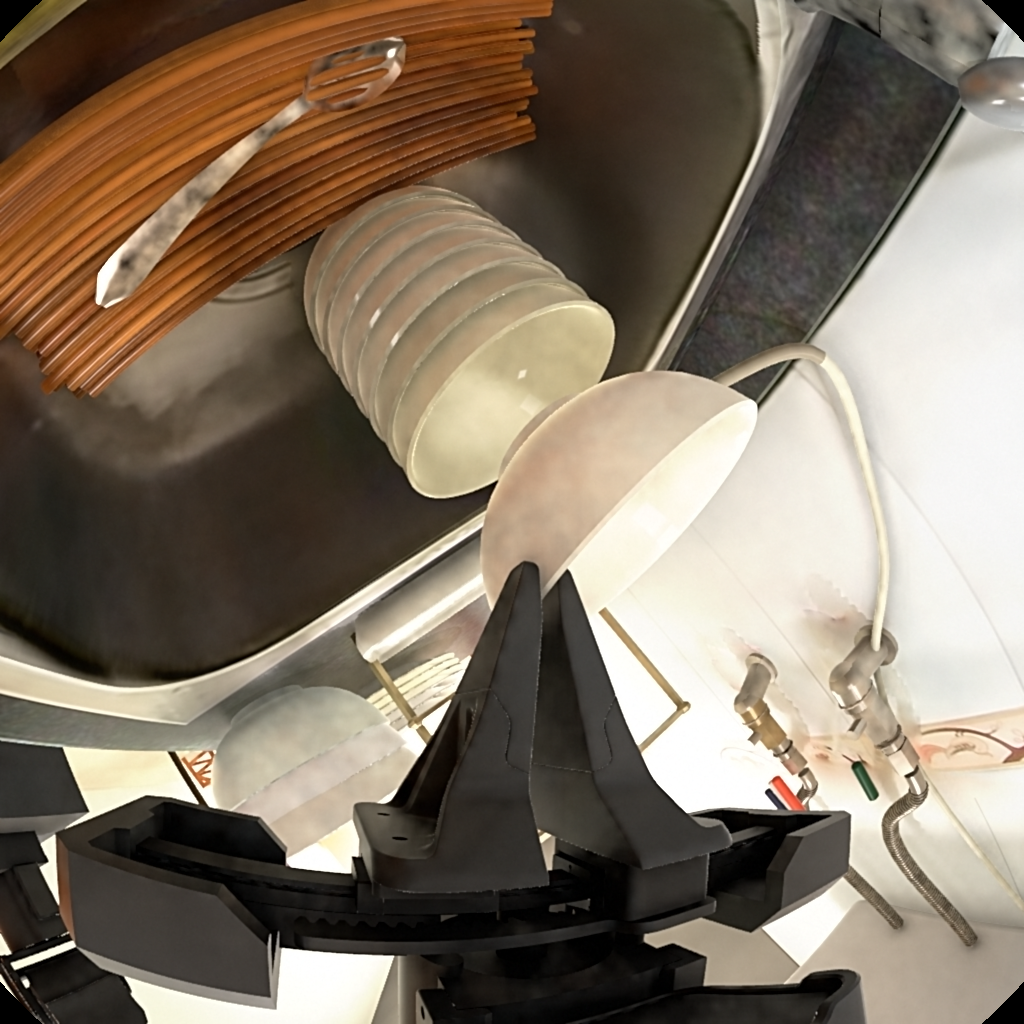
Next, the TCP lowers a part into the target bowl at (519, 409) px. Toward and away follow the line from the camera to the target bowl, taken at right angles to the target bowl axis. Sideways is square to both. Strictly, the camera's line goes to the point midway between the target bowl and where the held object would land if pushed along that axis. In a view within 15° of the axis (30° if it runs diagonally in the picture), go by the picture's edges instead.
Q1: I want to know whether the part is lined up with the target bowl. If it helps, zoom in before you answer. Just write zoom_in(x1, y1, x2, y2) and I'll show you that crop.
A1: zoom_in(190, 140, 740, 690)
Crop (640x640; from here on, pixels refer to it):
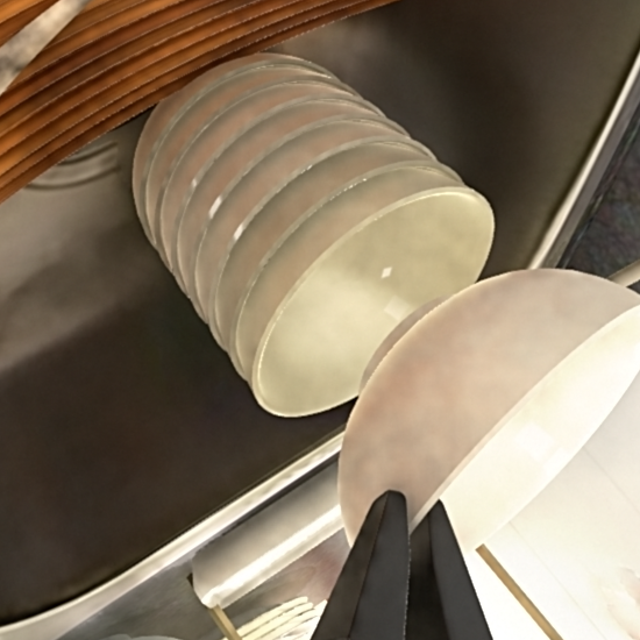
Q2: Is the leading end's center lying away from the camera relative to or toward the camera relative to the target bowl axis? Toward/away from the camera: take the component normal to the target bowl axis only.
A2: Toward
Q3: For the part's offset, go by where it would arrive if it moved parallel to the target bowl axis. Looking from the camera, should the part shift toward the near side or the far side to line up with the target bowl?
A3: Far side
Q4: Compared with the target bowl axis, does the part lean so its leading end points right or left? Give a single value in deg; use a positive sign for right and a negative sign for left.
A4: -4
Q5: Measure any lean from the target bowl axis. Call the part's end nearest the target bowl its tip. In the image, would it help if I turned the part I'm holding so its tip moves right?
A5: Yes
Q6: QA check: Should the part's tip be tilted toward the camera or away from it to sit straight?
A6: The tip should be tilted 6° toward the camera.
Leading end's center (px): (418, 356)
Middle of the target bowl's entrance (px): (383, 313)
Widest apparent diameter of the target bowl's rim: 288 px
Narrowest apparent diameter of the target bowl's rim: 128 px
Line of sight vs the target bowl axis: 65°
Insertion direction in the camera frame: [-0.61, -0.74, 0.28]
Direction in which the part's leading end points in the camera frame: [-0.63, -0.67, 0.39]
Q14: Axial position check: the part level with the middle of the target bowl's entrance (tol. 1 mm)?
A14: No
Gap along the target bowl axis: 30.7 mm
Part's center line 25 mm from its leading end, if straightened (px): (470, 412)
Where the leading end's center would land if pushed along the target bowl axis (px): (361, 294)
